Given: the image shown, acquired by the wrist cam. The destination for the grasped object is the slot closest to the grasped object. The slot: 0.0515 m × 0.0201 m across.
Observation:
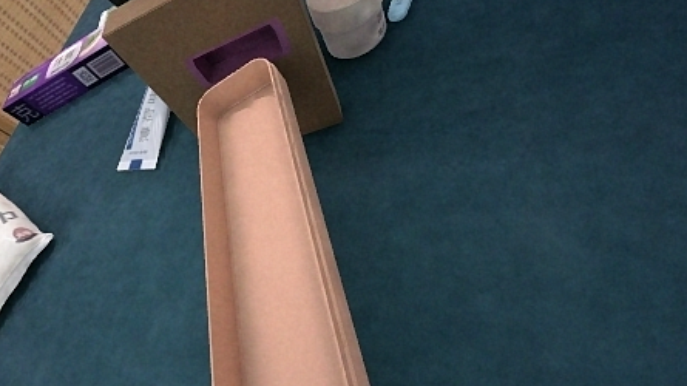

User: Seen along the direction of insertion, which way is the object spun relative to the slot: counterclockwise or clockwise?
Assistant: It's spun counterclockwise.
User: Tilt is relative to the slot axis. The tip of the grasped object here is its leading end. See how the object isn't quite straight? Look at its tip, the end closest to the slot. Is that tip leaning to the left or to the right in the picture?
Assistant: Left
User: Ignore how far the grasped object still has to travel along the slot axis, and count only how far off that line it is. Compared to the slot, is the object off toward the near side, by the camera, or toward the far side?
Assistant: Toward the far side, 4 mm.
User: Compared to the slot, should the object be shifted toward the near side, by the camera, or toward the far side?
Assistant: Toward the near side, 4 mm.
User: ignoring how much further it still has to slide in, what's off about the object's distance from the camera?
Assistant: it's too far
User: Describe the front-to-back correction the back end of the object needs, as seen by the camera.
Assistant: Leaning away from the camera
